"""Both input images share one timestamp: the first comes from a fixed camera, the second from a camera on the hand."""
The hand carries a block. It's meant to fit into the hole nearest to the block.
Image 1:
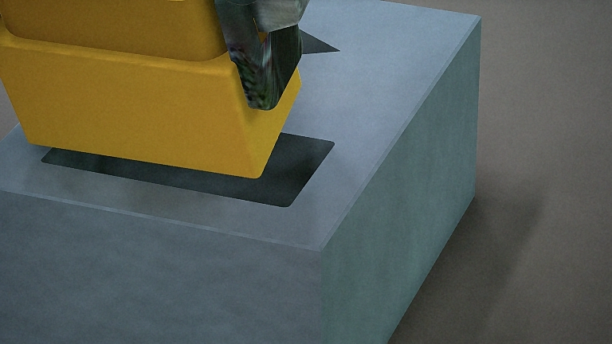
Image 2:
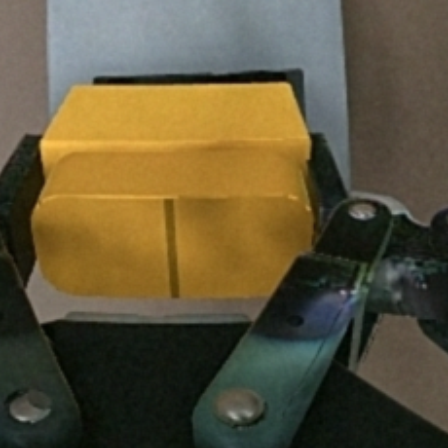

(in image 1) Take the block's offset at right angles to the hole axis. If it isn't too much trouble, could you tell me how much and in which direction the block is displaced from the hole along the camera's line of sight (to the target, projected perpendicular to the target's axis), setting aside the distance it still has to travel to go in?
1.2 mm away from the camera

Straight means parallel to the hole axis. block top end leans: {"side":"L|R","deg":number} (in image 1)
{"side":"L","deg":11.3}

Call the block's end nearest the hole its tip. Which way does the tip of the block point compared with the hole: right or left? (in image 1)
Right

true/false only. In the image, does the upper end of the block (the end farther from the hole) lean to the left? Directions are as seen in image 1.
true

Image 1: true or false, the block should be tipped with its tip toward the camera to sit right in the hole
true

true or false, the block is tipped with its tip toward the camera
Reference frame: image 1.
false

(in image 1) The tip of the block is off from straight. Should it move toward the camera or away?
toward

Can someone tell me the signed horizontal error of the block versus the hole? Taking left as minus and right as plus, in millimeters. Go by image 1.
-5.6 mm

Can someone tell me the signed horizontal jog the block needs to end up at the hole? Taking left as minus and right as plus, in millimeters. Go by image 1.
+5.6 mm
